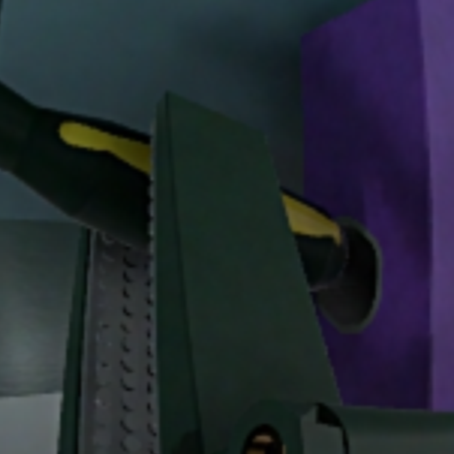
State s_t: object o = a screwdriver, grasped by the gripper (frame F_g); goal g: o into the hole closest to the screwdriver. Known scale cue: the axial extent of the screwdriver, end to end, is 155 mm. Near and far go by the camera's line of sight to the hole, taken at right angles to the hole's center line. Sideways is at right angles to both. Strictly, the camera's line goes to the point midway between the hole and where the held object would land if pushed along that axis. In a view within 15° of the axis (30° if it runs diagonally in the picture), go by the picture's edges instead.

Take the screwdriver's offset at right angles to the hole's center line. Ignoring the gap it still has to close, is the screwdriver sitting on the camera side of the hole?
Yes
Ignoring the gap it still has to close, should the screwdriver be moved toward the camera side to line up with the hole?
No
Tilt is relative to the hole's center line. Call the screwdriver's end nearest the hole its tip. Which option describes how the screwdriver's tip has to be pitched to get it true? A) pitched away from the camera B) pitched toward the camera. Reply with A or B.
B
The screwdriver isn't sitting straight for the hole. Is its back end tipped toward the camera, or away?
Toward
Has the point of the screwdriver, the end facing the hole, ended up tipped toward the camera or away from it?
Away from it
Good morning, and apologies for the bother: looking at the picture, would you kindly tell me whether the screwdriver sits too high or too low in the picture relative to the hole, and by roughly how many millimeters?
Too high, by 4 mm
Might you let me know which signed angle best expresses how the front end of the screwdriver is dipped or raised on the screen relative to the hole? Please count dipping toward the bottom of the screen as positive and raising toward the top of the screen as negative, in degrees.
+18°
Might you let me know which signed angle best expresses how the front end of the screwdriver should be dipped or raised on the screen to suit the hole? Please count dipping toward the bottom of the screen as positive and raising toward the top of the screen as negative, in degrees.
-18°
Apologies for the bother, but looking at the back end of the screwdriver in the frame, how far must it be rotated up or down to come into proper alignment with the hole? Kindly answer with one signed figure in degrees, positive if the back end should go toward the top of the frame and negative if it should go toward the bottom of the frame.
-18°
